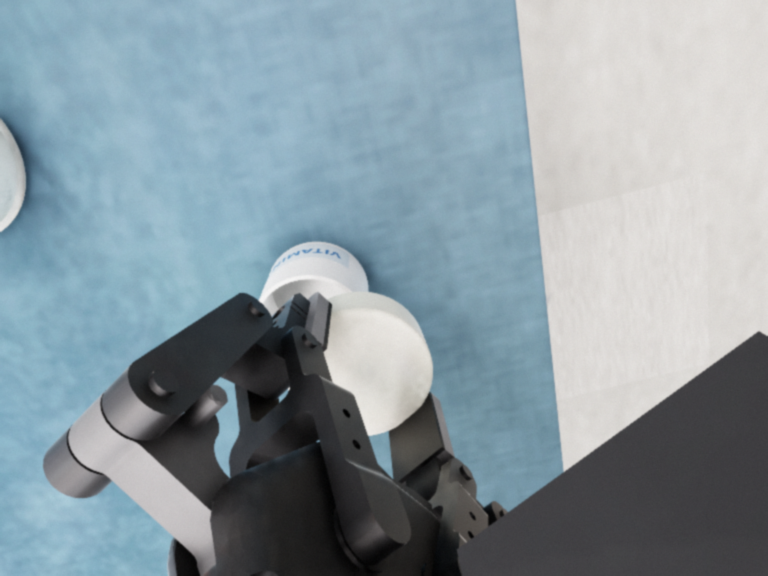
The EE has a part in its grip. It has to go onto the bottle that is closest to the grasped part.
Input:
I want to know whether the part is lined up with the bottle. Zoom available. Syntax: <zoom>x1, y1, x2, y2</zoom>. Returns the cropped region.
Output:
<zoom>160, 170, 520, 530</zoom>
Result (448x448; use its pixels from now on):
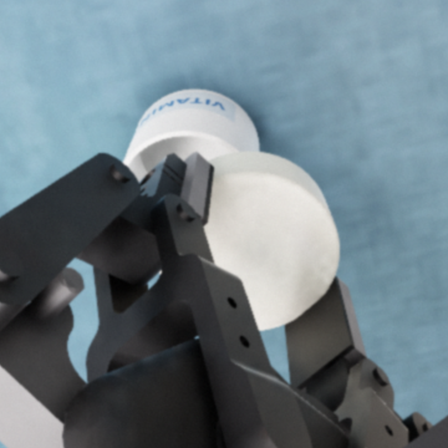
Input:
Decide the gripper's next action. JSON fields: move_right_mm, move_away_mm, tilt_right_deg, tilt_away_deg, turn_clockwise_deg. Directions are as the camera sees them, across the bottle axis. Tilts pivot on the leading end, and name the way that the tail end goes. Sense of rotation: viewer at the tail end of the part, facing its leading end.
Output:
{"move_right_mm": -20.5, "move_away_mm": -3.4, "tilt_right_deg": -1, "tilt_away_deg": 1, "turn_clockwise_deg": 0}
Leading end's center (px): (248, 226)
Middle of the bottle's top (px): (187, 198)
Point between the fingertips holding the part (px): (250, 245)
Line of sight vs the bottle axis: 27°
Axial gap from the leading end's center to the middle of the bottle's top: 9.8 mm
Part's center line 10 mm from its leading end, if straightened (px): (248, 242)
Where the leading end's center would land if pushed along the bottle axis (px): (247, 212)
